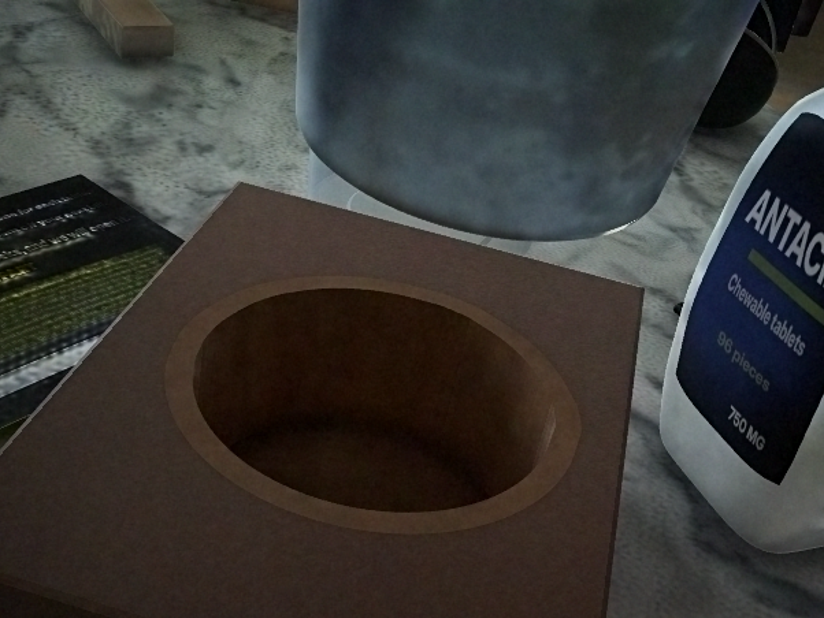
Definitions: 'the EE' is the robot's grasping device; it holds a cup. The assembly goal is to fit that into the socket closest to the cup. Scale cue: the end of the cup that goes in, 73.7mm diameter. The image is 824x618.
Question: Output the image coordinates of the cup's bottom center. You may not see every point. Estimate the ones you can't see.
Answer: [479, 153]

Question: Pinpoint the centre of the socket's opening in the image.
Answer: [377, 385]

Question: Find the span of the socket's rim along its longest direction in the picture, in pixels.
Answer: 366 px

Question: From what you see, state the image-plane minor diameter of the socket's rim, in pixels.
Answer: 217 px

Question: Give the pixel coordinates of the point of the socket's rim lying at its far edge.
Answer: [399, 293]

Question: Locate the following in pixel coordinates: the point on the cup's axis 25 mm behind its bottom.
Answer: [513, 16]

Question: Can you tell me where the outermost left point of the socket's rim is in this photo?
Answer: [197, 348]

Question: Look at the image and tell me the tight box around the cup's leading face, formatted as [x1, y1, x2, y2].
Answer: [302, 77, 652, 248]

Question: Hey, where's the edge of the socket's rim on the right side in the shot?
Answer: [557, 423]

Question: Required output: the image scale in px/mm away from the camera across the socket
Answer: 2.9

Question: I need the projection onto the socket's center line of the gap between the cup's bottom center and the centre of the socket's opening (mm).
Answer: 56.6 mm

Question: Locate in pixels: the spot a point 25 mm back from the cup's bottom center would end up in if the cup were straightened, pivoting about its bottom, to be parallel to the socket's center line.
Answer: [511, 14]

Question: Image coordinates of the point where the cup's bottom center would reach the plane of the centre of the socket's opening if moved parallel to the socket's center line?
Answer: [422, 407]

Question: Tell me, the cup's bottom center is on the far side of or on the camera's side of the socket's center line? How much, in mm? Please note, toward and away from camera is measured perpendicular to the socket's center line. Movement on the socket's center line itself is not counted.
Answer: Camera's side, 4.2 mm

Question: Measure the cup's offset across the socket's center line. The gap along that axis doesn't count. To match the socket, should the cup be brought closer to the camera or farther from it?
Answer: Farther

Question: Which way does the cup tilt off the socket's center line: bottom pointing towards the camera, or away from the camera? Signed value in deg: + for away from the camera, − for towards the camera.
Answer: +1.3

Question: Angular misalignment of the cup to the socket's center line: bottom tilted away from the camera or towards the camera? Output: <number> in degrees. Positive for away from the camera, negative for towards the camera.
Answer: +1.3

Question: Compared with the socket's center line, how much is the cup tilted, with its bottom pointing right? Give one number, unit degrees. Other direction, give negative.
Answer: -1.0
